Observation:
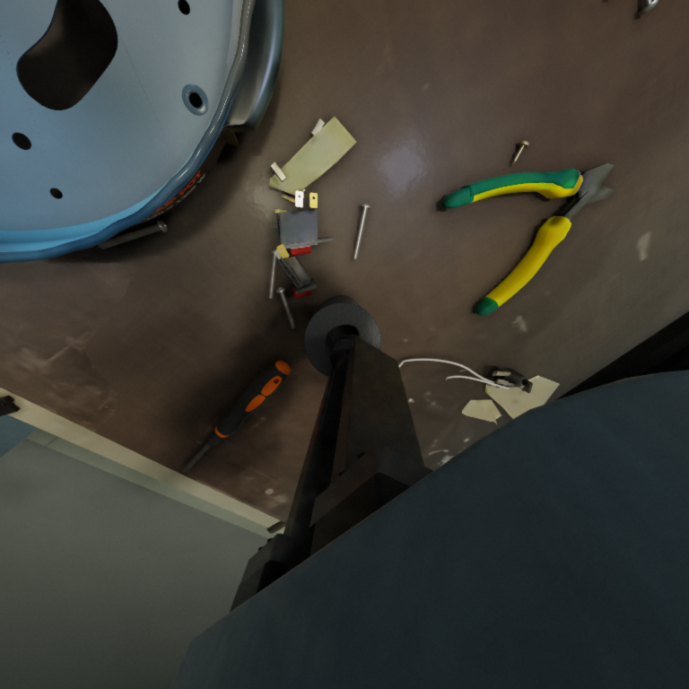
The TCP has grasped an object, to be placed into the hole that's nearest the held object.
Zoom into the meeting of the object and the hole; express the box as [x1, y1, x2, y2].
[300, 300, 400, 400]
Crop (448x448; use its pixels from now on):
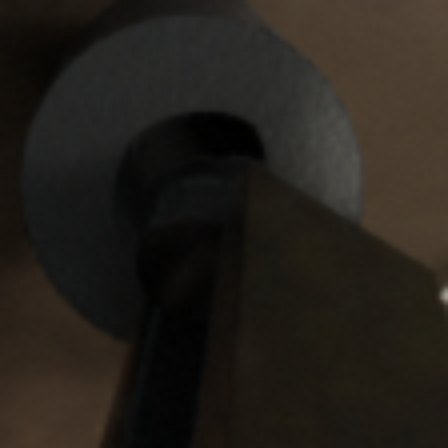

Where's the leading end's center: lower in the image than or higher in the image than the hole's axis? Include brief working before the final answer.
Leading end at (210, 225), hole at (189, 189)
Gap along the axis ≈ 8.0 mm
Pushed straight in, it lands at (214, 217)
Its miss has a component of 27.8 px toward the bottom of the picture
Scale that way ≈ 6.76 px/mm
Offset = 27.8 / 6.76 = 4.1 mm
Answer: Lower

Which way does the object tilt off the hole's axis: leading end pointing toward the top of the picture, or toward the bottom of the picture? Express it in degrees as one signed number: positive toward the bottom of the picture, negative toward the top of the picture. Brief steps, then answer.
Leading end at (210, 225)
20 mm back along its center line: (185, 294)
If it were straight, that would be at (198, 250)
The difference has a component of 45.3 px toward the bottom of the picture
At about 8.09 px/mm, that's 45.3 / 8.09 = 5.6 mm
Its tail end leans asin(5.6 / 20) = 16° that way, so its leading end points toward the top of the picture
Answer: -16

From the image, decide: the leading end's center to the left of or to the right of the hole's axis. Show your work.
Leading end at (210, 225), hole at (189, 189)
Gap along the axis ≈ 8.0 mm
Pushed straight in, it lands at (214, 217)
Its miss has a component of 25.1 px to the right
Scale that way ≈ 6.8 px/mm
Offset = 25.1 / 6.8 = 3.7 mm
Answer: Right

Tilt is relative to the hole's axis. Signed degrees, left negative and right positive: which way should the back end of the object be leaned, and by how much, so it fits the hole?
+5°

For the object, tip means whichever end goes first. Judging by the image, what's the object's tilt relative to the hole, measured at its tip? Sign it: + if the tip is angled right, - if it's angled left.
5°
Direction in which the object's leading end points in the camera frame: [0.16, -0.40, 0.90]
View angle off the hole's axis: 9°
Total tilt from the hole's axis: 17°
